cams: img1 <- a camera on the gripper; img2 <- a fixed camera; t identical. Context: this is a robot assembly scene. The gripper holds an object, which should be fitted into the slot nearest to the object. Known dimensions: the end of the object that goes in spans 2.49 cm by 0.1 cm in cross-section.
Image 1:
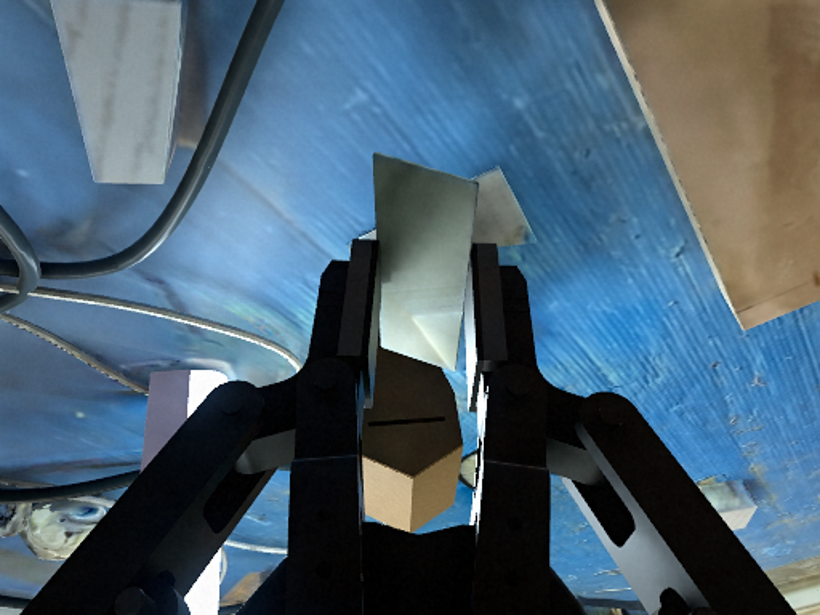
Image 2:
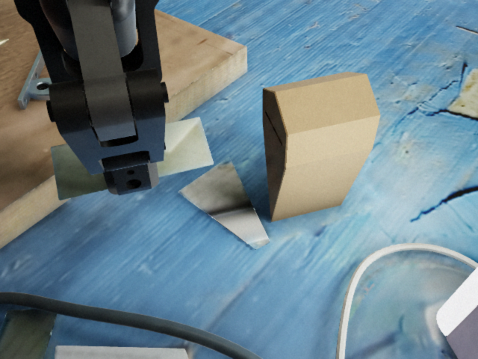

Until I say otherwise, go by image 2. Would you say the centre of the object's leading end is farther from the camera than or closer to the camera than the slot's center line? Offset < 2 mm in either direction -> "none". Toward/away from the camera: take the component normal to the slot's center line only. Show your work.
Image 2: leading end at x=207, y=140, slot at x=273, y=127
Image 1: leading end at x=417, y=359, slot at x=406, y=421
Let g be the gap along the axis, d the offset away from image 2's camera, and s the offset downward in image 2
s ≈ -0.4 mm
In image 2 it looks 31.4 mm out along the axis: 0.97 g + 0.25 d = 31.4
In image 1 it looks 2.7 mm across the axis (right is positive): 0.65 d - 0.76 s = 2.7
Solving: g = 31.4 mm, d = 3.7 mm
Answer: farther
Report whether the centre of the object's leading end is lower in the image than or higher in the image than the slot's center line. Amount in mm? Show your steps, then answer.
Leading end at x=207, y=140, slot at x=273, y=127
Gap along the axis ≈ 31.5 mm
Pushed straight in, it lands at x=271, y=126
Its miss has a component of 0.9 px up in the image
Scale that way ≈ 2.11 px/mm
Offset = 0.9 / 2.11 = 0.4 mm
Answer: higher, 0.4 mm
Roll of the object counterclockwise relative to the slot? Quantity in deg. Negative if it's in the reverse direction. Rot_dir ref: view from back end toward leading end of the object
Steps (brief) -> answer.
Across its leading end, its midline runs from x=201, y=117 to x=213, y=163
Matched to the slot, that would run from x=202, y=124 to x=213, y=157
So it's rolled about 29° clockwise
Answer: -29
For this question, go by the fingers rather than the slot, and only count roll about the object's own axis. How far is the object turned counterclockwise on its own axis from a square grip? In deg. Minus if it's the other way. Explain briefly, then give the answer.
Across its leading end, its midline runs from x=201, y=117 to x=213, y=163
Square in the fingers, that would run from x=201, y=122 to x=213, y=159
So it's rolled about 22° clockwise
Answer: -22
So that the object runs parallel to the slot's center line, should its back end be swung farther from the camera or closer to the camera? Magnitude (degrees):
0 deg
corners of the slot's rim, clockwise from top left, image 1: x=367, y=422, x=444, y=416, x=445, y=421, x=368, y=426
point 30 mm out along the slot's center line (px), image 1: x=408, y=368
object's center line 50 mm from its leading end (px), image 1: x=422, y=235
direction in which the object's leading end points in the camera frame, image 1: [-0.01, 0.66, 0.75]
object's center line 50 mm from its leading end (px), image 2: x=100, y=163
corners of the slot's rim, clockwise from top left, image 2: x=265, y=109, x=282, y=143, x=282, y=146, x=265, y=112
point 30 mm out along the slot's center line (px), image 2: x=211, y=140
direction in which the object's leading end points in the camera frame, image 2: [0.96, -0.22, 0.16]
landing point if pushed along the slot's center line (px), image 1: x=414, y=415
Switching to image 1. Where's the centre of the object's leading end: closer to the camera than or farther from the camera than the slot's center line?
farther
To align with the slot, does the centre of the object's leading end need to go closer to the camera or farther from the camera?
closer
